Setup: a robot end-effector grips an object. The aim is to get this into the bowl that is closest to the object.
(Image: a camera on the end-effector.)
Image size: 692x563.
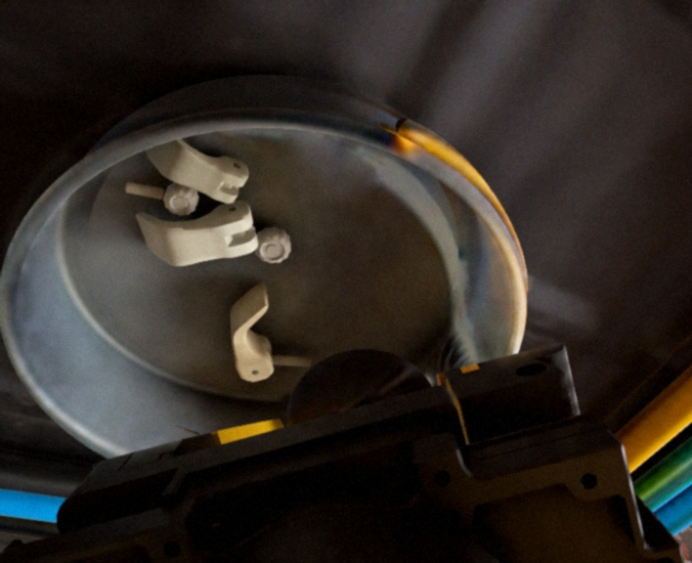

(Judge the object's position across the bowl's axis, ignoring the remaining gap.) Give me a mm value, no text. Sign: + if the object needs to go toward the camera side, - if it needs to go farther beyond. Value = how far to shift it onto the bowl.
18

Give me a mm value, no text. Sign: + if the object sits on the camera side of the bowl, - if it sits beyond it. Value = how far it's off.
-18

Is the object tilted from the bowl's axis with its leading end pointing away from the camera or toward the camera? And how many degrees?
away, 20 degrees

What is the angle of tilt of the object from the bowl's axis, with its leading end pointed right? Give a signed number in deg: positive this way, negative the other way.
4

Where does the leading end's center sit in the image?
(363, 417)

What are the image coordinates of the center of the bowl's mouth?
(280, 356)

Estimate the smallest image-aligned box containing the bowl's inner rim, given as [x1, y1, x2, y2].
[13, 129, 514, 492]

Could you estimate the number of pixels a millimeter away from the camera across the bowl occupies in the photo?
2.3

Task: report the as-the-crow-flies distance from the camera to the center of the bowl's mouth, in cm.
18.4 cm

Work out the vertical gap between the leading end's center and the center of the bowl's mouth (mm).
12 mm

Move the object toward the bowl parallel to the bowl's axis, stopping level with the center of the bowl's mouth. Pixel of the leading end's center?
(359, 388)

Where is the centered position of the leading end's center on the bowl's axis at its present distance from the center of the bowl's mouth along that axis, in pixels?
(279, 386)

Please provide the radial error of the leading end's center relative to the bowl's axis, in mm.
30 mm
